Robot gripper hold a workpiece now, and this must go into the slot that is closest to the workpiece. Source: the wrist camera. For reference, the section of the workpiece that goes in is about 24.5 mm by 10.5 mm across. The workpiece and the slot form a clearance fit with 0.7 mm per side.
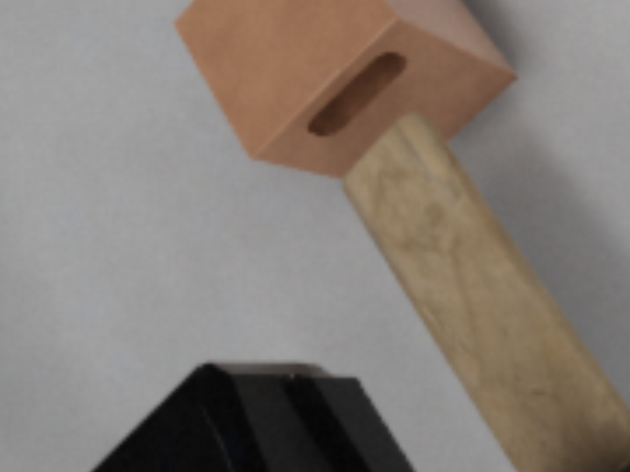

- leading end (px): (383, 150)
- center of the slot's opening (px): (357, 95)
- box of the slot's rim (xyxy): [307, 52, 407, 136]
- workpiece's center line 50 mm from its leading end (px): (505, 340)
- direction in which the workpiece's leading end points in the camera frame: [-0.51, -0.73, 0.45]
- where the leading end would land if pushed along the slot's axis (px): (356, 110)
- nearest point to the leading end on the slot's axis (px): (384, 136)

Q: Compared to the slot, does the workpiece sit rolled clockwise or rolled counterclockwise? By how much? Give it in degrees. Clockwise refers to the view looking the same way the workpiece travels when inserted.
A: counterclockwise, 6 deg

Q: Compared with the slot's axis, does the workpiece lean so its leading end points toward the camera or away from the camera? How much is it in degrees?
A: away, 5 deg

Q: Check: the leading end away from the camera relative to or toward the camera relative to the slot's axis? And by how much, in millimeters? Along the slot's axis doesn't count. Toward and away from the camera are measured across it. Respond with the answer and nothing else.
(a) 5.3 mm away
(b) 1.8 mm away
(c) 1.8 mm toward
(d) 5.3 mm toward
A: a

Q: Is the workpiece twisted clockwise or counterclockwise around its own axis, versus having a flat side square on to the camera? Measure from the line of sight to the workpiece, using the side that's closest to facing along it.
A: counterclockwise
